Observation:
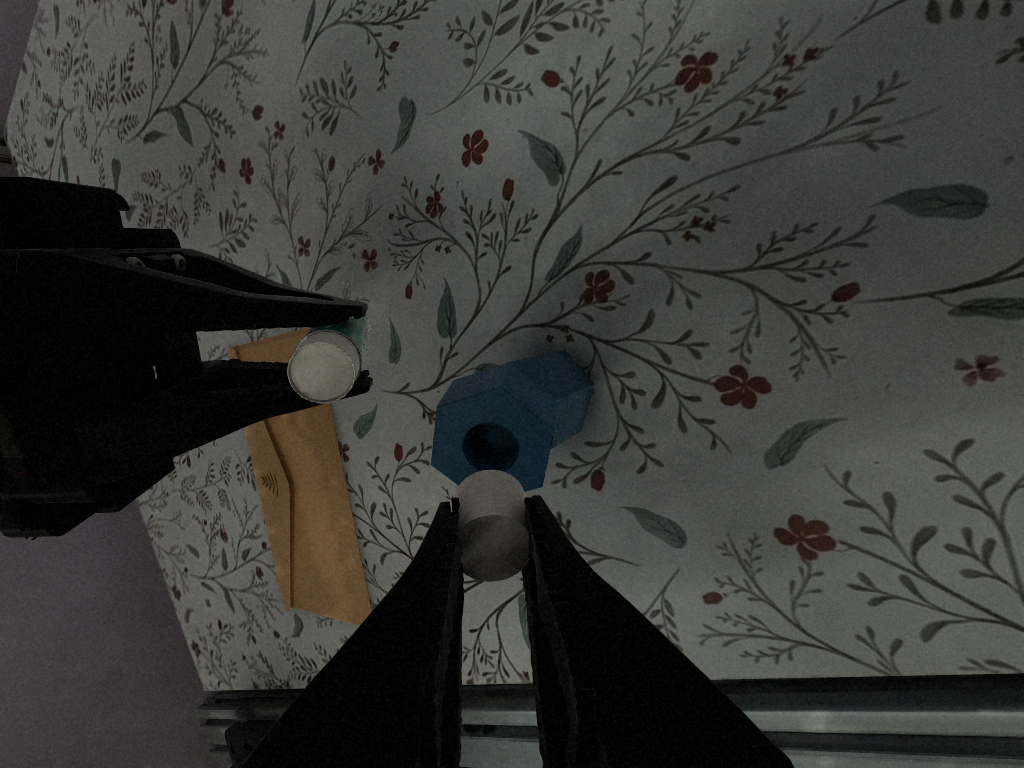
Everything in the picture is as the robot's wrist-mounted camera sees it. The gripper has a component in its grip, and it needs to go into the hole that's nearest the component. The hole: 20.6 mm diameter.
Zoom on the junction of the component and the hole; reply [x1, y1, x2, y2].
[370, 310, 620, 560]
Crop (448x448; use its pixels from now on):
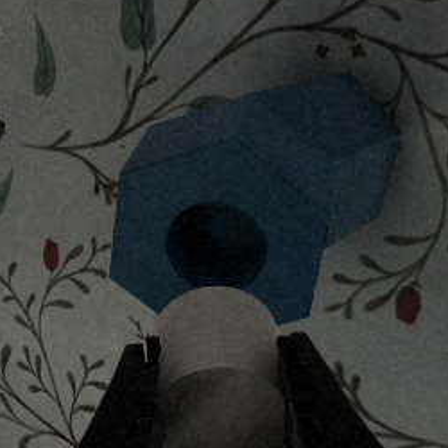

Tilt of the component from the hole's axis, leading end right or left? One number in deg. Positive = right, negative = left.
-10

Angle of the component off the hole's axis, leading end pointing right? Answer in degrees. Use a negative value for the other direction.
-10

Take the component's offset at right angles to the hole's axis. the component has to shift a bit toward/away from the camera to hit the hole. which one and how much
away, 6.7 mm
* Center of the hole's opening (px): (215, 248)
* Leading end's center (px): (214, 340)
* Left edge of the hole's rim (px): (166, 233)
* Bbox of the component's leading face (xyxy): [151, 285, 277, 393]
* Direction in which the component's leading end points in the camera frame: [-0.07, -0.35, 0.94]
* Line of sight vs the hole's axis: 31°
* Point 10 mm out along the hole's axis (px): (207, 274)
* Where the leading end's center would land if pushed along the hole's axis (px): (245, 225)
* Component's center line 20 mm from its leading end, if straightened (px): (191, 429)
